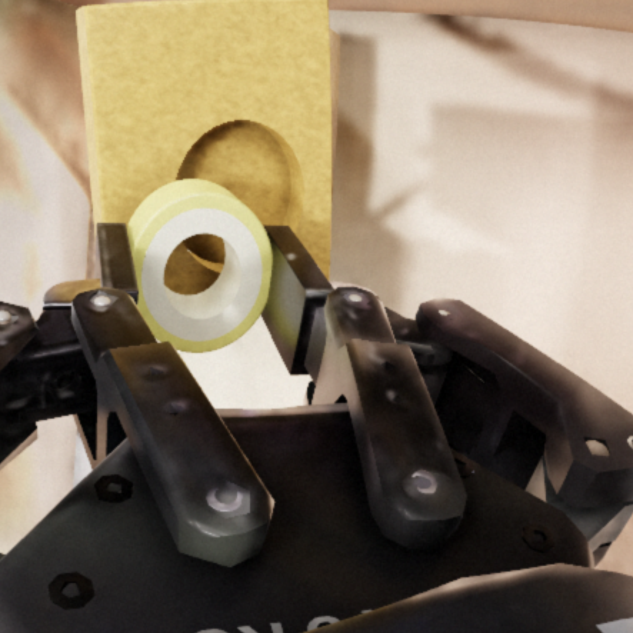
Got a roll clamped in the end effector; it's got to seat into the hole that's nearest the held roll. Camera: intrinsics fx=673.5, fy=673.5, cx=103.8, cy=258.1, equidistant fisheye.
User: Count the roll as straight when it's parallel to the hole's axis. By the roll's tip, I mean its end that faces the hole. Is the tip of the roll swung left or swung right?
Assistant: It's swung right.
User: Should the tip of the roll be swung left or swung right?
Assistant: It should be swung left.
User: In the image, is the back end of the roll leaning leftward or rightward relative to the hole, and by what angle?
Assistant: Leftward, 4°
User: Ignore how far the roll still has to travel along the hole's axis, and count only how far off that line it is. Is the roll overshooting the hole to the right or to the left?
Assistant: left
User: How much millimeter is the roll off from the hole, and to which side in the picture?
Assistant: 16.8 mm to the left
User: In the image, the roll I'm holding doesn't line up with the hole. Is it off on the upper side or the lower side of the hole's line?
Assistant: lower
